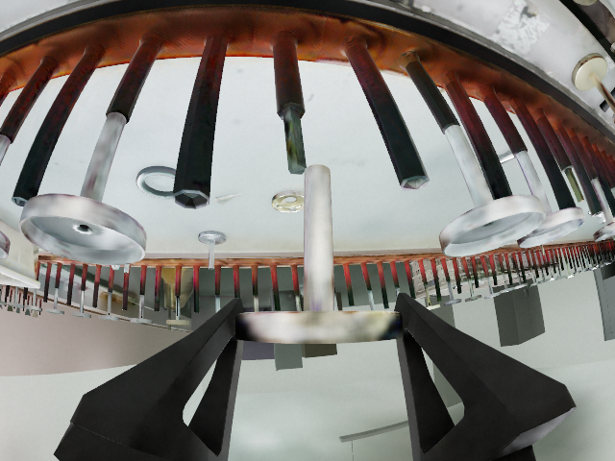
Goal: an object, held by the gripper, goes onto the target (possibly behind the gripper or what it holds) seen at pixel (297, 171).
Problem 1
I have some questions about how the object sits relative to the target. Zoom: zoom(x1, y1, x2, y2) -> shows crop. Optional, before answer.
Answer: zoom(280, 120, 380, 220)
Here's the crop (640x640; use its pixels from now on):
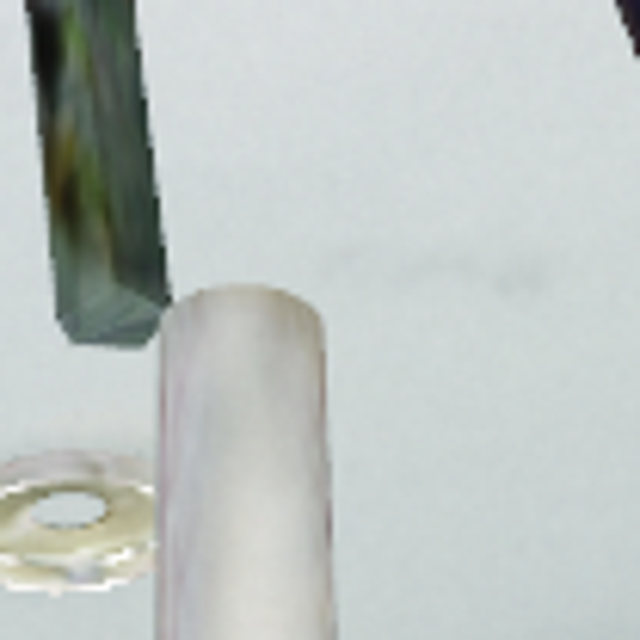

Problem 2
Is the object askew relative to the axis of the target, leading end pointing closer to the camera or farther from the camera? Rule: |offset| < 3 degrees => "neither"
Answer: neither

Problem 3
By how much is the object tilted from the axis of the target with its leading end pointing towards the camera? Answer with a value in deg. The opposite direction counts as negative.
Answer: +1

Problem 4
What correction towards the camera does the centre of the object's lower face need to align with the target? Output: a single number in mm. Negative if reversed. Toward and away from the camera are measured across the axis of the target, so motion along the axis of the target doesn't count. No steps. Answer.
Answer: -2

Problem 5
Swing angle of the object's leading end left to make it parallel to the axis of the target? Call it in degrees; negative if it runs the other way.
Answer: +5

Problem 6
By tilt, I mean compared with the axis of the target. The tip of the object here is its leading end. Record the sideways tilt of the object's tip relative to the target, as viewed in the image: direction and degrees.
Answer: Right, 5°
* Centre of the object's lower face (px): (240, 330)
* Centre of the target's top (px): (115, 326)
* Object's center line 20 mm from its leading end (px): (244, 574)
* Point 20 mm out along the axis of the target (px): (133, 561)
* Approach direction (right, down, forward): [-0.08, -0.93, 0.37]
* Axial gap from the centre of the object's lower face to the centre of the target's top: 3 mm
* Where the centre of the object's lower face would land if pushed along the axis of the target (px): (237, 302)
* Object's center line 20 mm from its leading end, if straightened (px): (268, 571)
